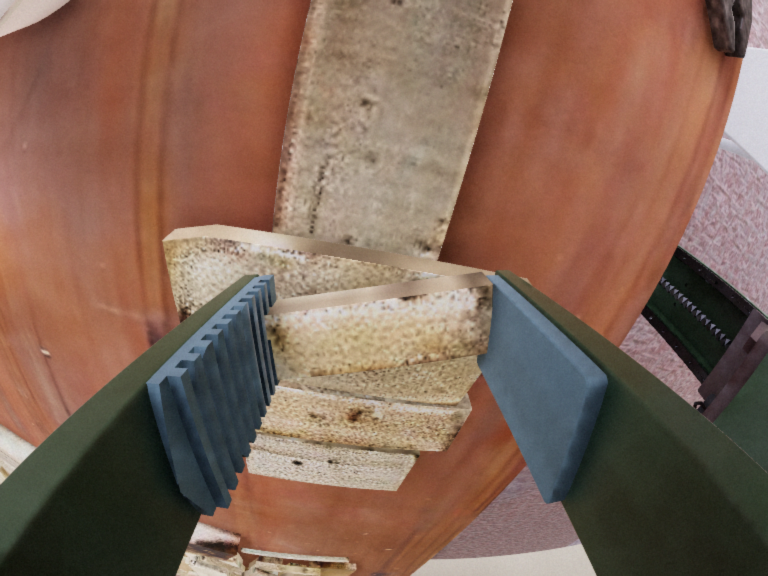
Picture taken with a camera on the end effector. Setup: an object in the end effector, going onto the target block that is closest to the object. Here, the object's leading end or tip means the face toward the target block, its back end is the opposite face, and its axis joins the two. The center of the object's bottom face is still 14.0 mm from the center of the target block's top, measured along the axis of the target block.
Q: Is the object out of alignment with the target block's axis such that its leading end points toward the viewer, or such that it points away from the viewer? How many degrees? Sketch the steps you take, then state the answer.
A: Leading end at (378, 318)
10 mm back along its center line: (378, 339)
If it were straight, that would be at (379, 346)
The difference has a component of 6.4 px toward the viewer
At about 3.73 px/mm, that's 6.4 / 3.73 = 1.7 mm
Its back end leans asin(1.7 / 10) = 10° that way, so its leading end points away from the viewer
So: 10° away
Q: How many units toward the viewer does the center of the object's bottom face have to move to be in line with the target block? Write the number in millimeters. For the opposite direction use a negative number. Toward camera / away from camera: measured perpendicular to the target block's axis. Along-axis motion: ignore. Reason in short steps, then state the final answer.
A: Leading end at (378, 318), target block at (337, 331)
Gap along the axis ≈ 14.0 mm
Pushed straight on, it lands at (376, 288)
Its miss has a component of 45.5 px toward the viewer
Scale that way ≈ 3.01 px/mm
Offset = 45.5 / 3.01 = 15.1 mm
So: -15.1
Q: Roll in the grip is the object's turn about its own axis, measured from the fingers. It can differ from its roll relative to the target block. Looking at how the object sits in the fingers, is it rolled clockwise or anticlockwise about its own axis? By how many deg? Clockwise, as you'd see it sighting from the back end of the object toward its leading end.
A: 7° anticlockwise
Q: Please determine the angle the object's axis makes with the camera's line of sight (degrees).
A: 26
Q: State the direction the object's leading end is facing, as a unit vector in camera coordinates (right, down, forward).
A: [-0.03, -0.35, 0.93]
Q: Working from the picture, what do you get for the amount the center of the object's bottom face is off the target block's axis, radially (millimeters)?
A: 18.2
